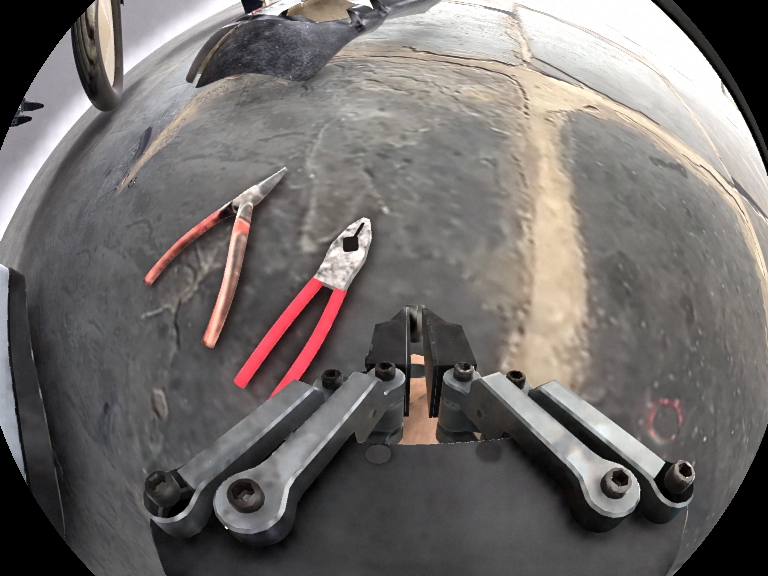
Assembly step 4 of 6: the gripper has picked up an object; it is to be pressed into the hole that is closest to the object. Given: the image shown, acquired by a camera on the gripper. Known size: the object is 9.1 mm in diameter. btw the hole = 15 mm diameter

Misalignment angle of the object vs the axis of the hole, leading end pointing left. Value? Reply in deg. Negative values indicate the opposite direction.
0
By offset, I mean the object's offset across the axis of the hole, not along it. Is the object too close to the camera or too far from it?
Too far
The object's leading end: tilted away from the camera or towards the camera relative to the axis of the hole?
Towards
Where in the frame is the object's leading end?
[414, 341]
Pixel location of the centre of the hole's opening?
[415, 370]
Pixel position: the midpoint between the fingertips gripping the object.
[414, 312]
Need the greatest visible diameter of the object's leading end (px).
18
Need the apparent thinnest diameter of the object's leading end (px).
3
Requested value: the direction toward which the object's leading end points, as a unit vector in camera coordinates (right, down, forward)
[0.00, 1.00, -0.02]
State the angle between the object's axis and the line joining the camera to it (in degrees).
80
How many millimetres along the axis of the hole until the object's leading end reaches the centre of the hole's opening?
15 mm
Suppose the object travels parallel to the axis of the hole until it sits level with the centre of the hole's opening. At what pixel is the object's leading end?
[413, 368]
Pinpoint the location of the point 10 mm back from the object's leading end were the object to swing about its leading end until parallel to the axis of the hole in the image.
[415, 321]
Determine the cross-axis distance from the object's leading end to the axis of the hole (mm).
3
